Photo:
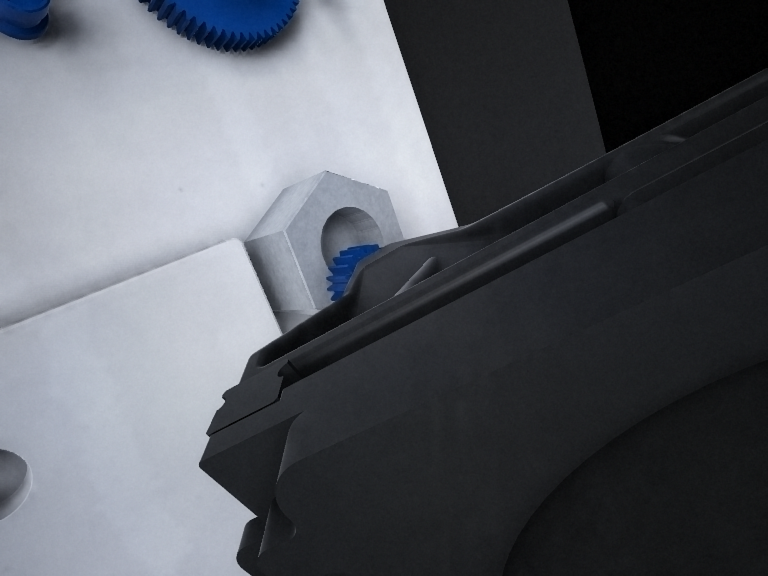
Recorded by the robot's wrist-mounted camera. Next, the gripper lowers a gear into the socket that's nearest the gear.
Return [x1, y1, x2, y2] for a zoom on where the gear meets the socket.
[180, 120, 480, 420]
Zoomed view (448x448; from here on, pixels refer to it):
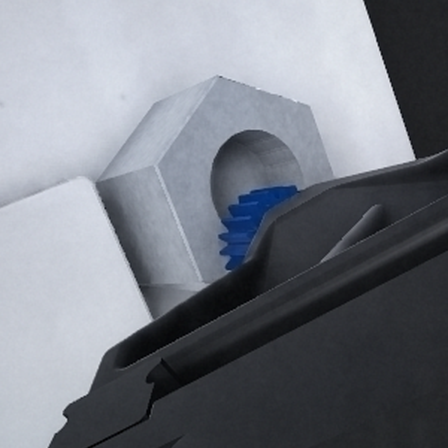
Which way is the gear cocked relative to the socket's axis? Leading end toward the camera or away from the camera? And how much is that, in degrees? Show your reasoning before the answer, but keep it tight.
If it were straight, the gear would be seen about 36° from end-on
It's seen about 35° from end-on
Its back end leans 36 - 35 = 1° toward the camera, so its leading end points away from the camera
Final answer: 1° away
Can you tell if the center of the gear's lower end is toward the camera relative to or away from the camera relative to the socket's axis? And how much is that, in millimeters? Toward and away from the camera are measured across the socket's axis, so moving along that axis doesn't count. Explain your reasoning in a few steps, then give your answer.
Leading end at [262, 240], socket at [259, 187]
Gap along the axis ≈ 1.9 mm
Pushed straight in, it lands at [257, 241]
Its miss has a component of 11.4 px toward the camera
Scale that way ≈ 3.7 px/mm
Offset = 11.4 / 3.7 = 3.1 mm
Final answer: 3.1 mm toward
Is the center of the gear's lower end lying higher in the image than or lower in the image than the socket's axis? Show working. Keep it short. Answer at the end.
Leading end at [262, 240], socket at [259, 187]
Gap along the axis ≈ 1.9 mm
Pushed straight in, it lands at [257, 241]
Its miss has a component of 52.8 px down in the image
Scale that way ≈ 4.57 px/mm
Offset = 52.8 / 4.57 = 11.6 mm
Final answer: Lower
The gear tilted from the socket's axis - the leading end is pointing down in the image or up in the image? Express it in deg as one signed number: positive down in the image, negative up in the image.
-2
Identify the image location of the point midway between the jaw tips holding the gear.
[316, 231]
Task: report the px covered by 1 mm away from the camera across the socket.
3.7
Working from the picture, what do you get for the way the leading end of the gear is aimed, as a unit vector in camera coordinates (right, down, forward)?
[-0.62, 0.02, 0.79]
